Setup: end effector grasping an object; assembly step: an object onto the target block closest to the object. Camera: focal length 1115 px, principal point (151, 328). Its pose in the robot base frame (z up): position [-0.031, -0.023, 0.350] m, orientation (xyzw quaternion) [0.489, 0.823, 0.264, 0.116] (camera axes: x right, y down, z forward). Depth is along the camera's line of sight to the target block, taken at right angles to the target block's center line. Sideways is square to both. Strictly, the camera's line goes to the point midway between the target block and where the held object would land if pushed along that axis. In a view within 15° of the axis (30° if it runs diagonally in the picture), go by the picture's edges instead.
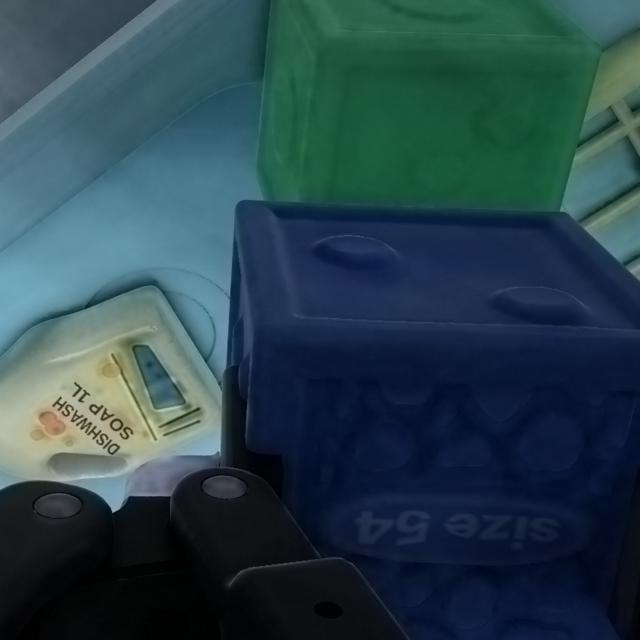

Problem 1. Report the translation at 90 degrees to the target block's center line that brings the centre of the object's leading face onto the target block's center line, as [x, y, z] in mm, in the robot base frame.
[-20.3, 12.1, 0.0]
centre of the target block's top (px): (439, 175)

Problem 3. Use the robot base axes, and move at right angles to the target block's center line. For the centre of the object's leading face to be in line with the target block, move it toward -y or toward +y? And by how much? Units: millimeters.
12.1 mm +y
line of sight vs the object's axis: 27°

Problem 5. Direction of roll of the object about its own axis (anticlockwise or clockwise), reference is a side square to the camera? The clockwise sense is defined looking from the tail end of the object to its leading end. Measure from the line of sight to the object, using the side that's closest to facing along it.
clockwise
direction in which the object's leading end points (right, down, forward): [0.04, -0.40, 0.92]
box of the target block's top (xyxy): [289, 38, 608, 292]
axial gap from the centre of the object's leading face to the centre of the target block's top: 44.1 mm
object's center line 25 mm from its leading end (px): (409, 424)
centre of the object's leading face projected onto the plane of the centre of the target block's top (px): (331, 230)
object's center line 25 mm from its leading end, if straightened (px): (423, 448)

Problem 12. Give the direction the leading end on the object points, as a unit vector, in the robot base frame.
[0.10, 0.17, -0.98]

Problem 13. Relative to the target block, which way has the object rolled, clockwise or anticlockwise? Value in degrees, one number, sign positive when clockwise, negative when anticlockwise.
-1

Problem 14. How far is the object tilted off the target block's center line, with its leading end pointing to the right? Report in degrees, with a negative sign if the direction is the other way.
0

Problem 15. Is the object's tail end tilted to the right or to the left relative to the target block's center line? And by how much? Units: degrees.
0°

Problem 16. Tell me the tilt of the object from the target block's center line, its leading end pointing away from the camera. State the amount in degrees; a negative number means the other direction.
11

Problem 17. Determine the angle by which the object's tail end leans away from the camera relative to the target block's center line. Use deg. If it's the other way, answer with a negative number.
-11

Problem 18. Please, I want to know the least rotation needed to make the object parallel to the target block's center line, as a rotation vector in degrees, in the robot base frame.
[-10, 5, 0]
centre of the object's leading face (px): (384, 354)
